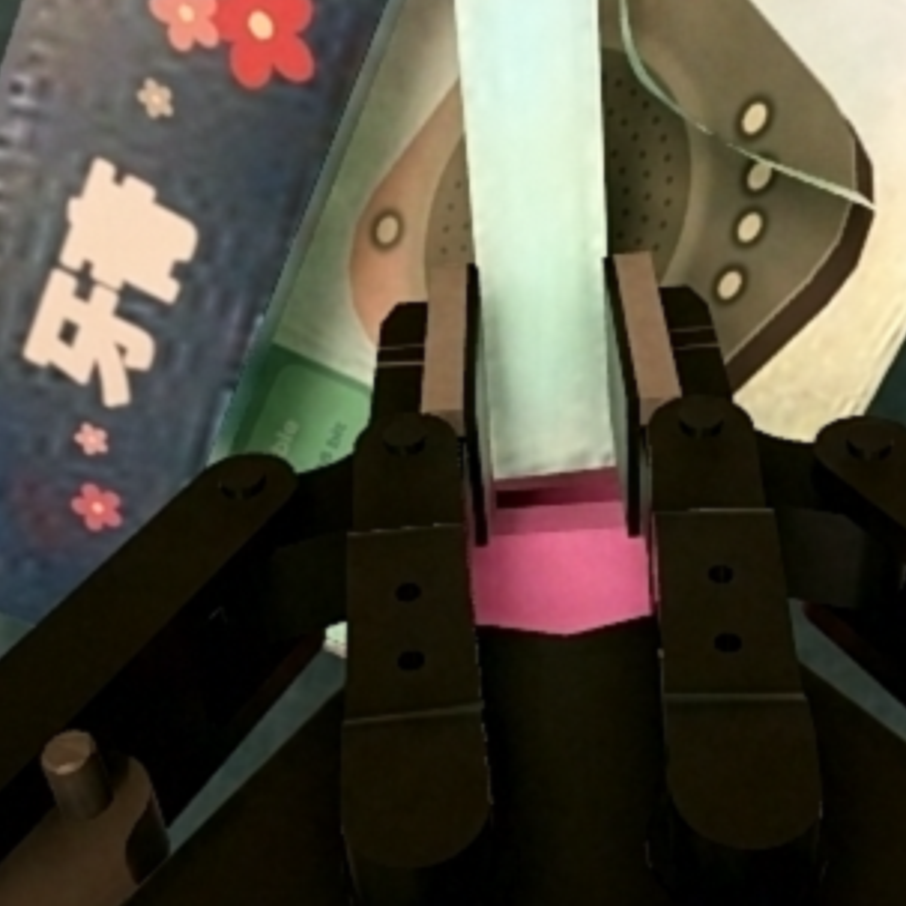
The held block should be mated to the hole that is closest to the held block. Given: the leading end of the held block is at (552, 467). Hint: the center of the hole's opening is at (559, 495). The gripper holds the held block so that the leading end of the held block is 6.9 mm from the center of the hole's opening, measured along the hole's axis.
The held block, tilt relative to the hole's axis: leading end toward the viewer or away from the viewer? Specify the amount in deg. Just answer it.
away, 6 degrees
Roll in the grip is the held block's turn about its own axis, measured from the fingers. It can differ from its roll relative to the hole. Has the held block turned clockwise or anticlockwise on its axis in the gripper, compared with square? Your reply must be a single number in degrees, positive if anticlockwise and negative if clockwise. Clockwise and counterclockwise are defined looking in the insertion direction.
2
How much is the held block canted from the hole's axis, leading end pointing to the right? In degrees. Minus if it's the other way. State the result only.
0
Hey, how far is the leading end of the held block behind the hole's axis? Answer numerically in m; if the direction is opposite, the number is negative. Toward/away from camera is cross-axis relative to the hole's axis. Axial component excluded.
-0.0072
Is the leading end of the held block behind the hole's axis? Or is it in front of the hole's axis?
in front
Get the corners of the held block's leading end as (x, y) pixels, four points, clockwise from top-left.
(492, 462), (610, 453), (615, 471), (493, 481)
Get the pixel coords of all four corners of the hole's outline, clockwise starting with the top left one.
(495, 491), (620, 482), (625, 500), (495, 509)
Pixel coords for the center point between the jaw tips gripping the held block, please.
(544, 341)
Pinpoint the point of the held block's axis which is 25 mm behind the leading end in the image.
(542, 305)
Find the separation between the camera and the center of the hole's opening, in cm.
22.0 cm
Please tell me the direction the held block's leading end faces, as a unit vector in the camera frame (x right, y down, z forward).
[0.07, 0.93, 0.37]
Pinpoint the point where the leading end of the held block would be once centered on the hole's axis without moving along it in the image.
(556, 452)
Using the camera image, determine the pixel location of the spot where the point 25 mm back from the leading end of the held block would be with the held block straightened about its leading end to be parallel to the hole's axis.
(542, 301)
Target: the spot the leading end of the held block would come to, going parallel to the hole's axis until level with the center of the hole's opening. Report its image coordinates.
(555, 511)
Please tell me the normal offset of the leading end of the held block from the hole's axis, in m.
0.0072 m
